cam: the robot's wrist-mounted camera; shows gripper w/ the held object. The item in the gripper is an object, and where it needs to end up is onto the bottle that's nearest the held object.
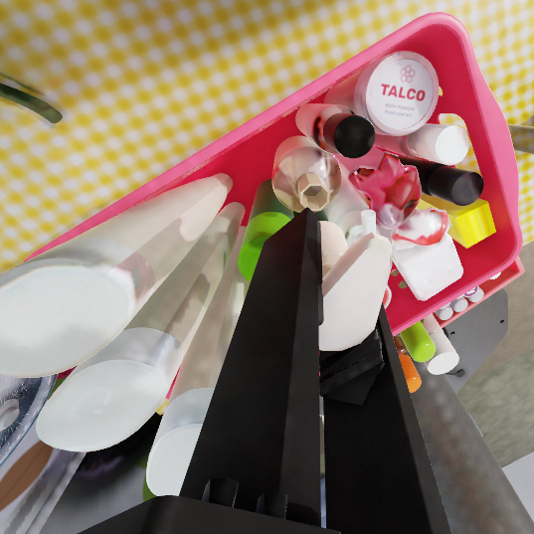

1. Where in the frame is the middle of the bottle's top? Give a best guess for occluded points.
(315, 197)
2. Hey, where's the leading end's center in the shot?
(321, 240)
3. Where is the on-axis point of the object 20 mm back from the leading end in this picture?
(326, 269)
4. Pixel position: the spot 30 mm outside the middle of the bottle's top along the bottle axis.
(323, 220)
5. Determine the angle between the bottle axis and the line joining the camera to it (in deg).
25
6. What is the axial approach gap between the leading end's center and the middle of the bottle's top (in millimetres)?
33.1
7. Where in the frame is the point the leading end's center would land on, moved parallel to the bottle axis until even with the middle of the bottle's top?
(313, 211)
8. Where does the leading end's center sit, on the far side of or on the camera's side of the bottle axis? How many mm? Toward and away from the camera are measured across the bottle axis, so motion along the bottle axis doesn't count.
9.2 mm to the far side
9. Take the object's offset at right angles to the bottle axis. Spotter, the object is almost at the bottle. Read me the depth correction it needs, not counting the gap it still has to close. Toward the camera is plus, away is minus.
+9.2 mm
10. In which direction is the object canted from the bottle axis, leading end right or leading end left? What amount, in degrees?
4° right
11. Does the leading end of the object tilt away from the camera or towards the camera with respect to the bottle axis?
Towards
